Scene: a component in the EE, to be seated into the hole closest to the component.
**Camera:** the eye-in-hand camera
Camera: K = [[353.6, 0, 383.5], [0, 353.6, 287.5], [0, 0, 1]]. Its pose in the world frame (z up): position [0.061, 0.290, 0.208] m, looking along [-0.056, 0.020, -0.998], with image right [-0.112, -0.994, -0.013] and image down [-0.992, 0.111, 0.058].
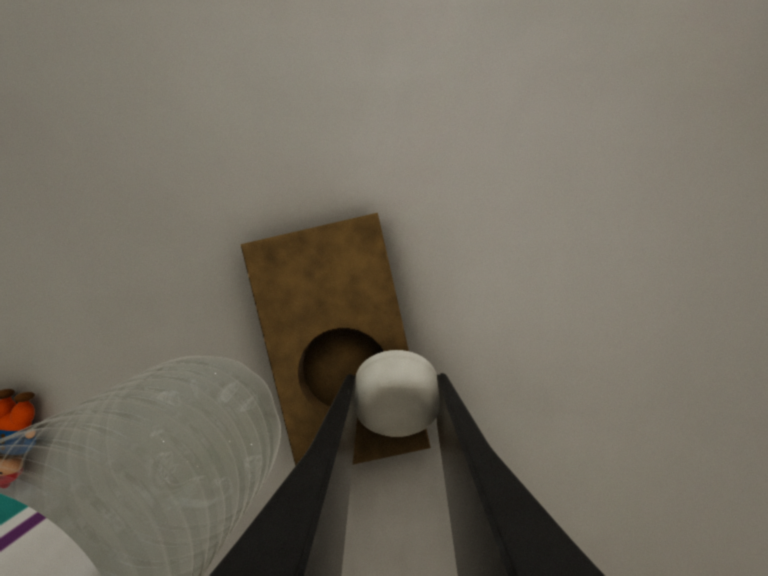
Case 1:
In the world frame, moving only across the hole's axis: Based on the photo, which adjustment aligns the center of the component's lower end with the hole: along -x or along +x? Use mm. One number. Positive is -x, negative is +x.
-2.5

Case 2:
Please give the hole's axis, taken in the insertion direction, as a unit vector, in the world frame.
[0.00, 0.00, -1.00]

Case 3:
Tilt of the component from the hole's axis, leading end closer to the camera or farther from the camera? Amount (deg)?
closer, 26 degrees

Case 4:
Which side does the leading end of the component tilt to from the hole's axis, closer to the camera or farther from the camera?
closer

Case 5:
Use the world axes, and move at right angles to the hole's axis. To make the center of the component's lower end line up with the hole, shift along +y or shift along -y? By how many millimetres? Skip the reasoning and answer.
+y, 19.1 mm

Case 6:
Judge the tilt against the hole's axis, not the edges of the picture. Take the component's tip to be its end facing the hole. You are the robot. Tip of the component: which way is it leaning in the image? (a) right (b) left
b

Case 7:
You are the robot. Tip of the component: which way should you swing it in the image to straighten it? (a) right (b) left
a
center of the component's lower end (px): (396, 382)
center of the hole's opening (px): (343, 373)
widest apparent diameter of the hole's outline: 92 px
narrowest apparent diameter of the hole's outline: 90 px
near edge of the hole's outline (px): (351, 328)
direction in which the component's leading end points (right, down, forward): [0.01, -0.49, 0.87]
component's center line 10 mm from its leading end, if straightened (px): (396, 392)
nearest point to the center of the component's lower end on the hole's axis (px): (340, 381)
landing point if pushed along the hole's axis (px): (395, 374)
